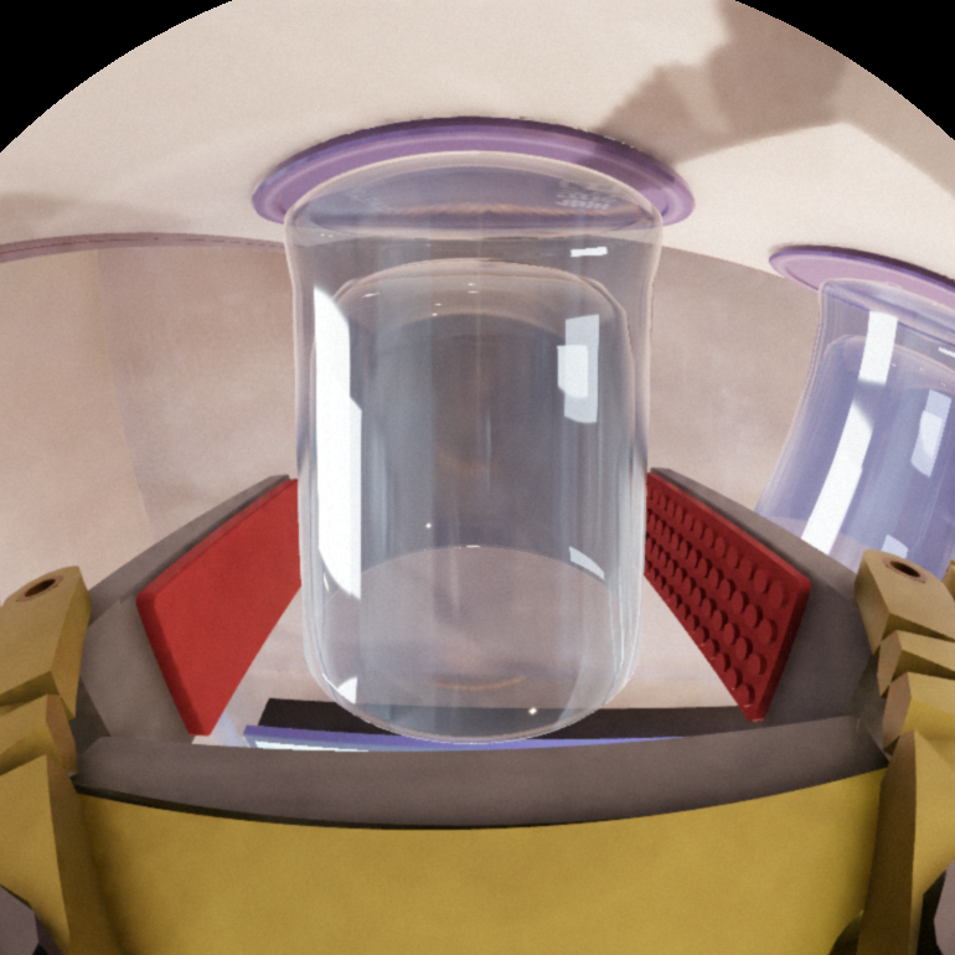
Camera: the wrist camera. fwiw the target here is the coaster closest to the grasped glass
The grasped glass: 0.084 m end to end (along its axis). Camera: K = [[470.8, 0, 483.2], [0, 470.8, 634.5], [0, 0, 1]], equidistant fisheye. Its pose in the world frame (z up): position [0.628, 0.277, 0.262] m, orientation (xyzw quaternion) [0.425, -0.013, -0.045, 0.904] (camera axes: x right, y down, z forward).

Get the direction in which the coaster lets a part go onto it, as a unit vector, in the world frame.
[0.00, 0.00, -1.00]

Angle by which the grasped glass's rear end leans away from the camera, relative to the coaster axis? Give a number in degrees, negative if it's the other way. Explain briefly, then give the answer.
If it were straight, the grasped glass would be seen about 78° from end-on
It's seen about 74° from end-on
Its rear end leans 78 - 74 = 4° nearer to the camera, so its leading end points further from the camera
So: -4

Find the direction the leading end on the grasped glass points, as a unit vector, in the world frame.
[-0.01, -0.07, -1.00]

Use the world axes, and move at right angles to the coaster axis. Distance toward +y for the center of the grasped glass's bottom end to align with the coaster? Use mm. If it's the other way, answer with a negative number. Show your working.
Move to the right ≈ -0.2 mm, along [0.99, -0.11, 0.00]
Move further from the camera ≈ 20.3 mm, along [-0.11, -0.99, 0.00]
y: -0.2 × -0.11 + 20.3 × -0.99 = -20.1 mm
So: -20.1

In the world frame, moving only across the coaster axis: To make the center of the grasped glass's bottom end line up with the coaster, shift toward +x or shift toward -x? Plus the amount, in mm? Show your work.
Move to the right ≈ -0.2 mm, along [0.99, -0.11, 0.00]
Move further from the camera ≈ 20.3 mm, along [-0.11, -0.99, 0.00]
x: -0.2 × 0.99 + 20.3 × -0.11 = -2.4 mm
So: -x, 2.4 mm

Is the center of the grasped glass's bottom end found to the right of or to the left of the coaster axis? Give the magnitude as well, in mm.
right, 0.2 mm

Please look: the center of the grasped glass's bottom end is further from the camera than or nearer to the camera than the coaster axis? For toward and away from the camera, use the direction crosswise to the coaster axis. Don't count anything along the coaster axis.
nearer

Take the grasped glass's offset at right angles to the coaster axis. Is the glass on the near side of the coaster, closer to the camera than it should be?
Yes
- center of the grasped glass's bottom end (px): x=474, y=209
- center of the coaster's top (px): x=473, y=196
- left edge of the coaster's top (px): x=267, y=219
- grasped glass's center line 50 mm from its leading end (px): x=471, y=470
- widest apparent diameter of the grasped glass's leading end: 375 px
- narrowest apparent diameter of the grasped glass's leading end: 97 px
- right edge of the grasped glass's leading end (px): x=650, y=227
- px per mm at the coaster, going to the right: 4.8
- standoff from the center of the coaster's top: 7.4 mm
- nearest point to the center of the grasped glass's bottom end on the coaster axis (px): x=472, y=227
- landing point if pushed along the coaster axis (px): x=474, y=172
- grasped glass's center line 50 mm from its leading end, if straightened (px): x=471, y=465
